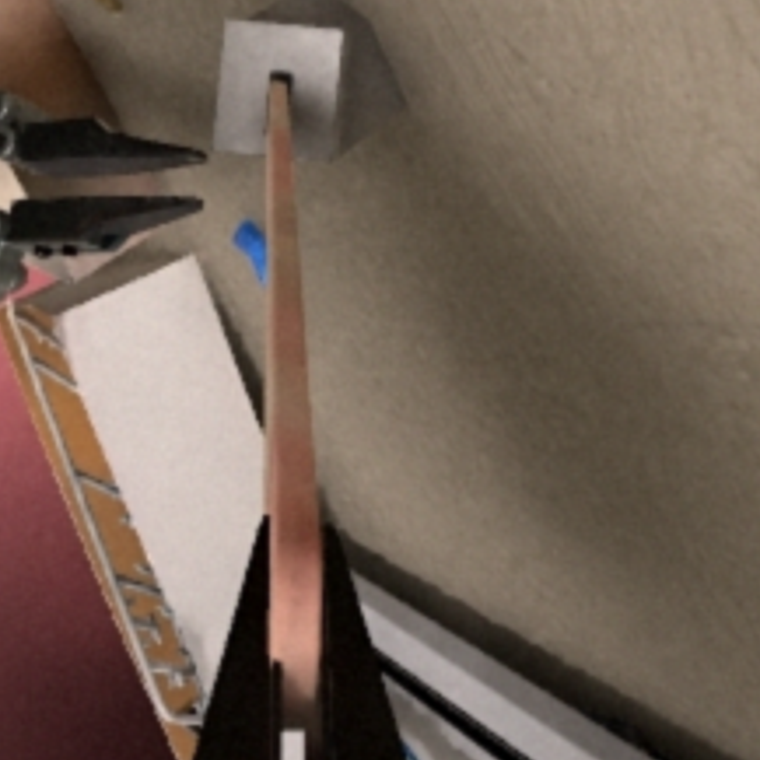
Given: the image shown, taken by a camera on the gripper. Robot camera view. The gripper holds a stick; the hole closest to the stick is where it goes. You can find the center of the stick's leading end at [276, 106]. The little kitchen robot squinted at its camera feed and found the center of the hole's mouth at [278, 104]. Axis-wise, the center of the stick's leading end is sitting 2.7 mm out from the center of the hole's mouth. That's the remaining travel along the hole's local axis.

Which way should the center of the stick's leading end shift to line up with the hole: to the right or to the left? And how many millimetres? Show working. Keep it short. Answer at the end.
Leading end at [276, 106], hole at [278, 104]
Gap along the axis ≈ 2.7 mm
Pushed straight in, it lands at [278, 106]
Its miss has a component of 0.2 px to the left
Scale that way ≈ 4.15 px/mm
Offset = 0.2 / 4.15 = 0.0 mm
Answer: 0.0 mm
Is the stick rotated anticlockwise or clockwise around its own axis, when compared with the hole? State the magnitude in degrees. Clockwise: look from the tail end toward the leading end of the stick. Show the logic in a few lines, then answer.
Across its leading end, its midline runs from [269, 105] to [284, 106]
Matched to the hole, that would run from [269, 105] to [284, 107]
So it's rolled about 1° anticlockwise
Answer: Anticlockwise, 1 deg
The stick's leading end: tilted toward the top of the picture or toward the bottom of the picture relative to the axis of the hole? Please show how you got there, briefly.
Leading end at [276, 106]
50 mm back along its center line: [278, 165]
If it were straight, that would be at [243, 106]
The difference has a component of 59.1 px toward the bottom of the picture
At about 5.25 px/mm, that's 59.1 / 5.25 = 11.3 mm
Its tail end leans asin(11.3 / 50) = 13° that way, so its leading end points toward the top of the picture
Answer: Up
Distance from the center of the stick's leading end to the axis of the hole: 0.4 mm
